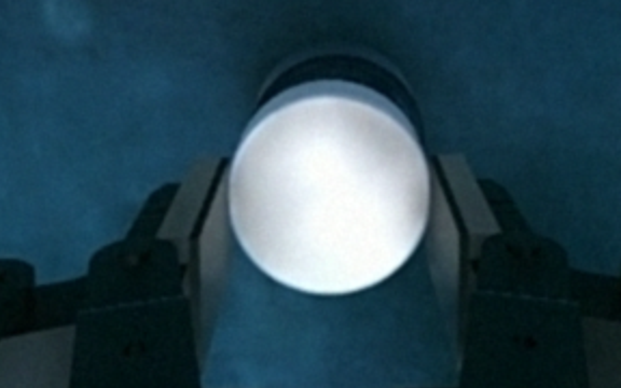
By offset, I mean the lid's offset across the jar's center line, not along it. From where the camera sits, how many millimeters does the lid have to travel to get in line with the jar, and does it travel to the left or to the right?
1.9 mm, to the right
